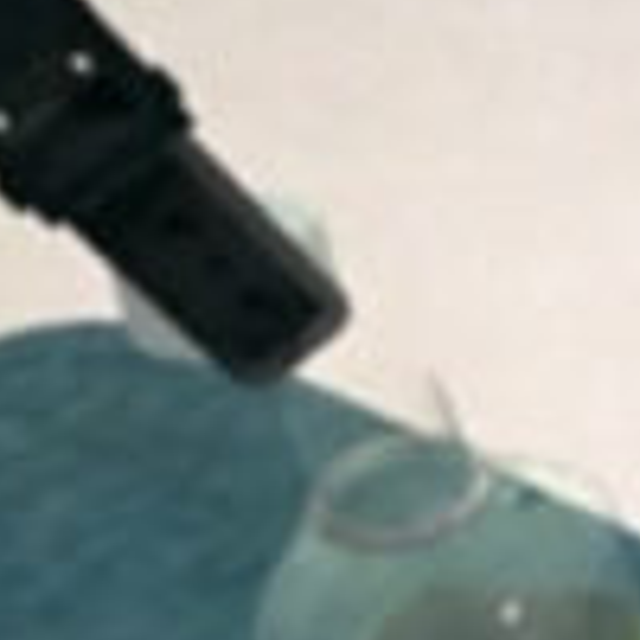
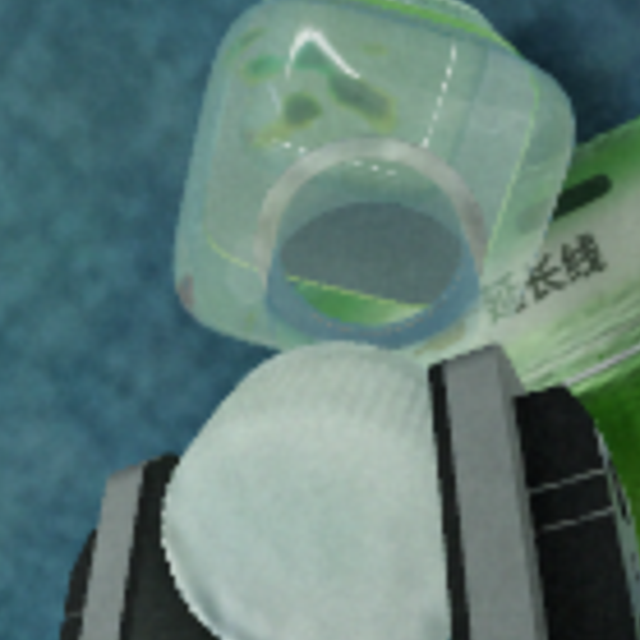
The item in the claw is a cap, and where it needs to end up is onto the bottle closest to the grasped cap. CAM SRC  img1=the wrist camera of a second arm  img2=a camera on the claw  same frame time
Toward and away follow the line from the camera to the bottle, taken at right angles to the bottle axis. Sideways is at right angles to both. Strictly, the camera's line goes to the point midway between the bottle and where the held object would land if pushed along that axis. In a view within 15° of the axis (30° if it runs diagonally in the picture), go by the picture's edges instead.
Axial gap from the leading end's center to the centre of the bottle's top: 36.2 mm
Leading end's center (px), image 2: (349, 477)
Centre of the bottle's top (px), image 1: (400, 486)

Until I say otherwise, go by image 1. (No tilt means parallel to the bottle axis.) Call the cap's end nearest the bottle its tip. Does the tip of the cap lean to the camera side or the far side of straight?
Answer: It leans to the camera side, by 9°.
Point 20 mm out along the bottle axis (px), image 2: (373, 307)
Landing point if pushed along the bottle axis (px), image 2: (350, 336)
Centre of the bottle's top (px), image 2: (370, 249)
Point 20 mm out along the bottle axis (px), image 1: (360, 398)

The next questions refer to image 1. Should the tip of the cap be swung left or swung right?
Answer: It should be swung right.

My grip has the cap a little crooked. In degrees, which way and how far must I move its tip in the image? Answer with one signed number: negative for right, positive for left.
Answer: -8°
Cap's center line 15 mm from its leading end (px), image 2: (319, 548)
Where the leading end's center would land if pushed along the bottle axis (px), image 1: (322, 489)
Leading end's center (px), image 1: (241, 322)

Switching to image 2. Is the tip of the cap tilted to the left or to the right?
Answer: The tip is tilted to the right.

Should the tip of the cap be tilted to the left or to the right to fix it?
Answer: The tip should be tilted to the left.
